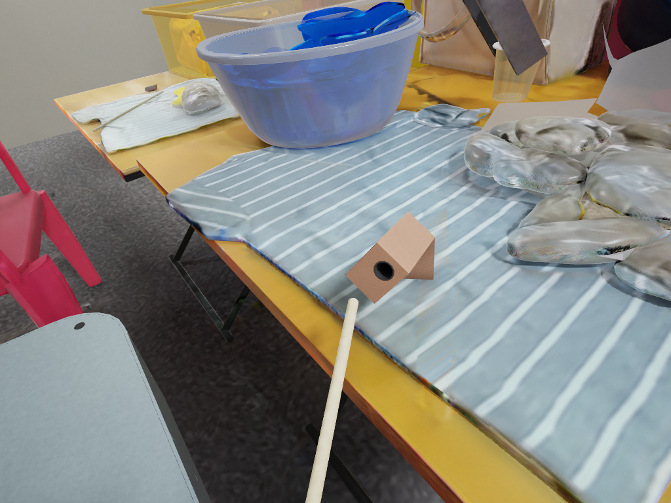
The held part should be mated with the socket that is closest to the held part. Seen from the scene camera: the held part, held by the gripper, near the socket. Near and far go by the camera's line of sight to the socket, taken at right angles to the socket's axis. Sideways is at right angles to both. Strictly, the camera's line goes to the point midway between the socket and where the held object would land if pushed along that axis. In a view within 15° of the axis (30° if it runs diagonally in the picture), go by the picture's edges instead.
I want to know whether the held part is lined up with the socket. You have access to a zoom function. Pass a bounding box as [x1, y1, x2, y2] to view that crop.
[300, 230, 430, 360]
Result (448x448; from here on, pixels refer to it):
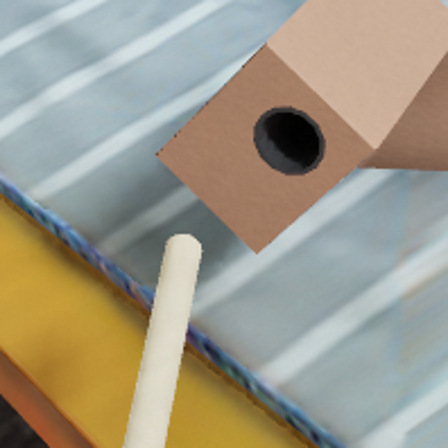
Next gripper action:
Swing the held part's back end 22.6 deg left and 10.0 deg to the near side, pivoting on its leading end. Move the held part 2 mm right and 10 mm to the near side. Then guide it straight in.
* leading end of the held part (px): (185, 240)
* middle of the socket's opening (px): (288, 141)
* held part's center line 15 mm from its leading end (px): (166, 335)
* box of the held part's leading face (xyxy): [168, 229, 202, 251]
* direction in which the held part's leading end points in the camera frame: [0.19, -0.70, 0.69]
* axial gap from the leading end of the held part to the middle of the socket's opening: 19 mm
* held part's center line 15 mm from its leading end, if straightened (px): (135, 298)
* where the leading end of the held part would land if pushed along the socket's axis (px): (240, 176)
